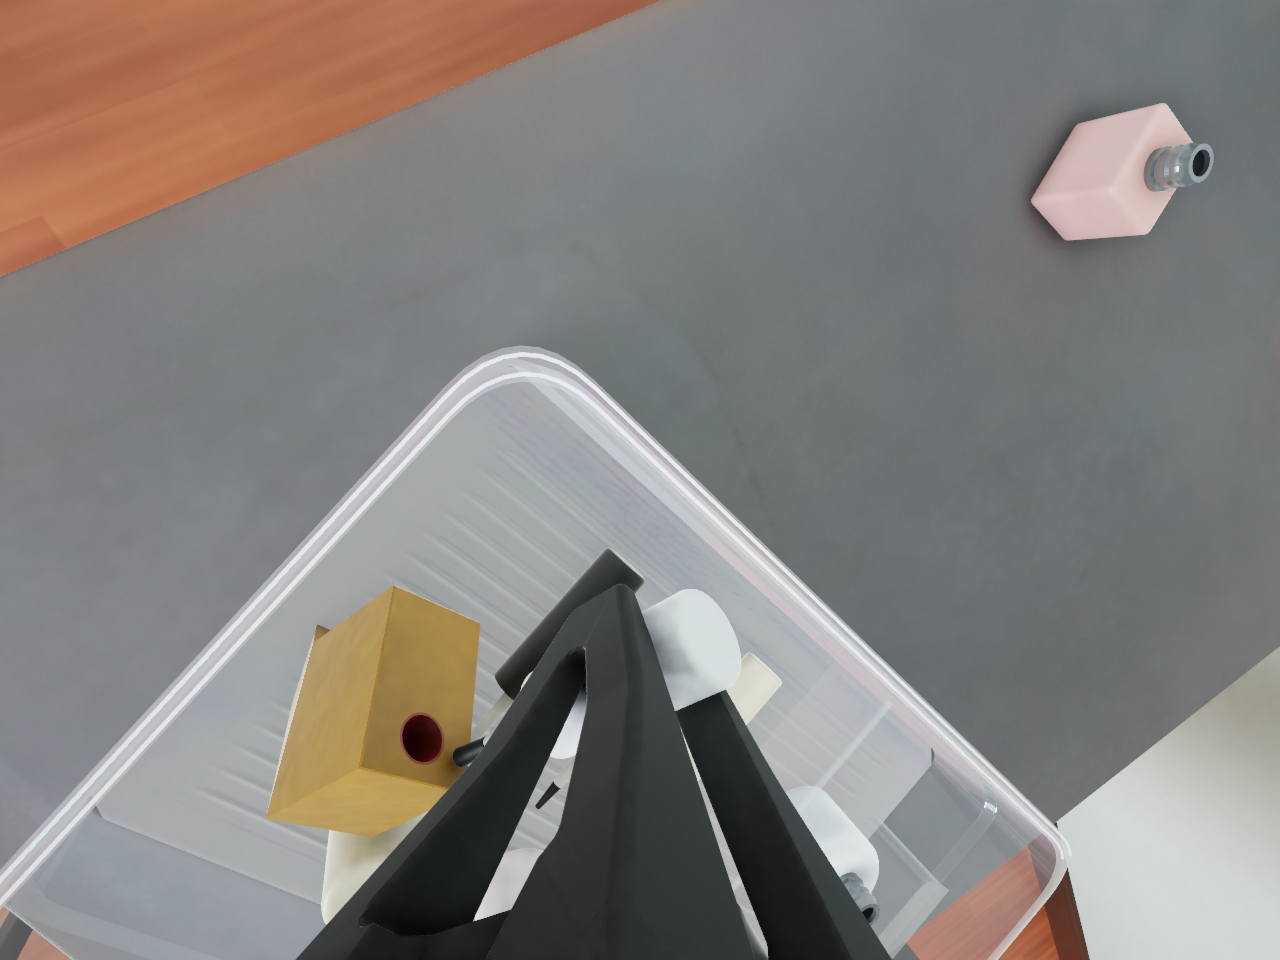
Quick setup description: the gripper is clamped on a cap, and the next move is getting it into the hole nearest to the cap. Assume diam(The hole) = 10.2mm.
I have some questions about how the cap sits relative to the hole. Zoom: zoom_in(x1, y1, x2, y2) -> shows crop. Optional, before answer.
zoom_in(380, 690, 540, 850)
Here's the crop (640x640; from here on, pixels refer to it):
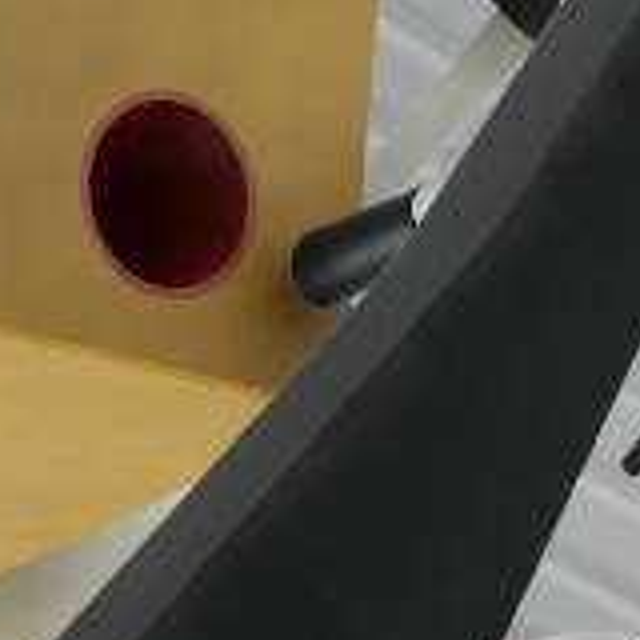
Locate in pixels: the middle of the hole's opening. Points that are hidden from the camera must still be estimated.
[170, 192]
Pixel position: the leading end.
[322, 268]
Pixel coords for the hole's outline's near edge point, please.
[96, 228]
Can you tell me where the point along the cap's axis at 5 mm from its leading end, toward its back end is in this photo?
[378, 241]
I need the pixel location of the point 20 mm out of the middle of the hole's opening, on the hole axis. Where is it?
[404, 66]
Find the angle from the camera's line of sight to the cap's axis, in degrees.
39
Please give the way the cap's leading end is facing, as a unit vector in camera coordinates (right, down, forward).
[-0.74, 0.49, 0.46]
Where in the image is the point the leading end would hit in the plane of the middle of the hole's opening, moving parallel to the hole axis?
[302, 278]
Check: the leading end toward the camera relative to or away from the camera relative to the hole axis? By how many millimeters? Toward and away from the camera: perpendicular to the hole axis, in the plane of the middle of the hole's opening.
6.1 mm away
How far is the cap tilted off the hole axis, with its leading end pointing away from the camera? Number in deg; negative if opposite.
+2
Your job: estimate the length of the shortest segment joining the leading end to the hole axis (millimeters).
9.7
